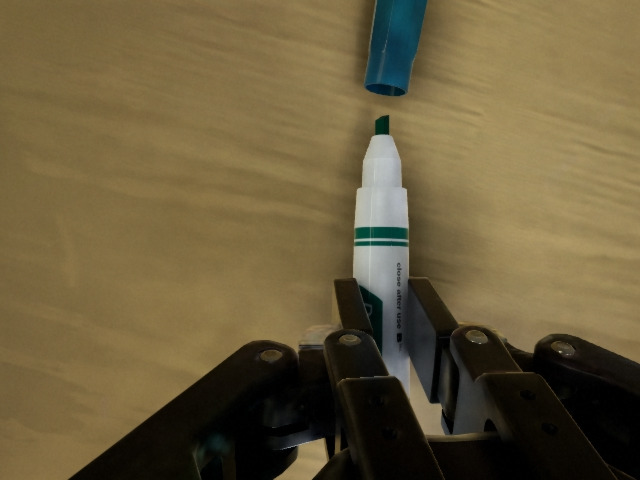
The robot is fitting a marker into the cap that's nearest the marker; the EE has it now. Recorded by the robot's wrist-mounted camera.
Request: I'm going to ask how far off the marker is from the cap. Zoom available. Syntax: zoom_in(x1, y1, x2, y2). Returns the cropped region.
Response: zoom_in(320, 40, 460, 180)
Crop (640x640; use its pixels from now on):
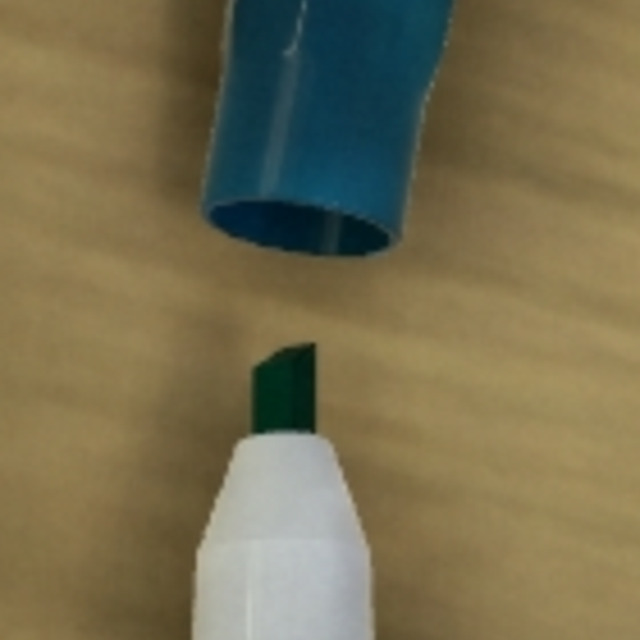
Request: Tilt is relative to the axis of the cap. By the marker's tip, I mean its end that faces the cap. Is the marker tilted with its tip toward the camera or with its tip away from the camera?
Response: It's tilted 4° with its tip away from the camera.
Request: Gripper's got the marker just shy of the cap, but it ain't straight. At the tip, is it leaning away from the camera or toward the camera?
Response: Away
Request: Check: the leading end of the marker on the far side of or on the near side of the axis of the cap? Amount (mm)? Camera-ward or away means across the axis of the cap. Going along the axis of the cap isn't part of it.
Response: 2.6 mm to the near side
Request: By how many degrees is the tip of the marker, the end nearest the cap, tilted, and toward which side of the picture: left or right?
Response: 9° to the left
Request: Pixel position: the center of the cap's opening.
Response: (299, 228)
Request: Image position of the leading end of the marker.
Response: (290, 339)
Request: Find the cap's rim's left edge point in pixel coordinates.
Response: (209, 215)
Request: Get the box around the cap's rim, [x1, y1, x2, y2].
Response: [209, 200, 390, 255]
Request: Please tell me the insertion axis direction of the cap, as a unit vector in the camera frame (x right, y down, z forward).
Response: [0.17, -0.99, -0.03]
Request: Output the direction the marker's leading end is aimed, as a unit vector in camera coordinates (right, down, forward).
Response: [0.02, -1.00, 0.06]
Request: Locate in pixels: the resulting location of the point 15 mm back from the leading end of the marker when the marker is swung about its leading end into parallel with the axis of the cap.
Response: (253, 551)
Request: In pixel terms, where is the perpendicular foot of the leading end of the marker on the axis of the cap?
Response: (279, 346)
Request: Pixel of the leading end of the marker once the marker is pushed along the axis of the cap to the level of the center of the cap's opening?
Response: (311, 220)
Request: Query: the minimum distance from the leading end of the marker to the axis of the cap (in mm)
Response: 2.7
